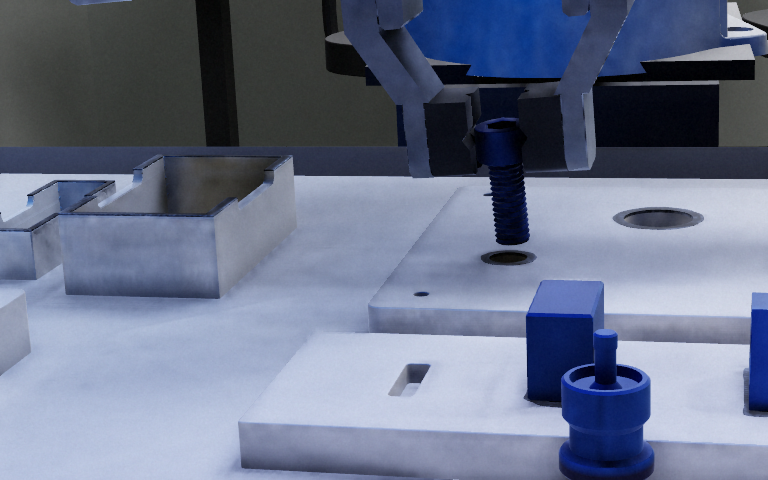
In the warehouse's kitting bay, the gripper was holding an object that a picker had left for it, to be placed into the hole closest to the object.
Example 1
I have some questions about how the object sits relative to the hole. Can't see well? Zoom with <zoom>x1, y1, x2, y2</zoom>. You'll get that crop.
<zoom>420, 90, 610, 280</zoom>
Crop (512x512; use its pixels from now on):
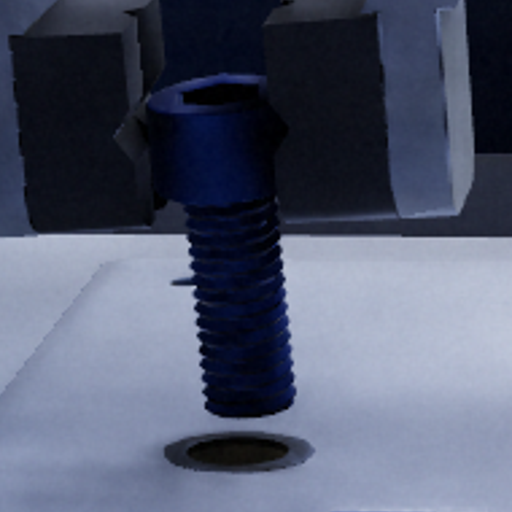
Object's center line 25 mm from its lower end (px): (222, 127)
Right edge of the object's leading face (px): (298, 400)
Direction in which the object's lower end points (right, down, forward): [0.12, 0.94, 0.33]
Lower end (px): (251, 404)
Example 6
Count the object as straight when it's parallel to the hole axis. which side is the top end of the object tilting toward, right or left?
left
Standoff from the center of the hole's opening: 3.0 mm
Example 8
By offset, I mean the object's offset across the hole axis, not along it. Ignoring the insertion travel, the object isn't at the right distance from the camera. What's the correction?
Bring it closer to the camera.
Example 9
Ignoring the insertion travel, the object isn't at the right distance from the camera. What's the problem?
It's too far from the camera.
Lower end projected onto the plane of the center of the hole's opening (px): (251, 438)
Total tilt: 6.1°
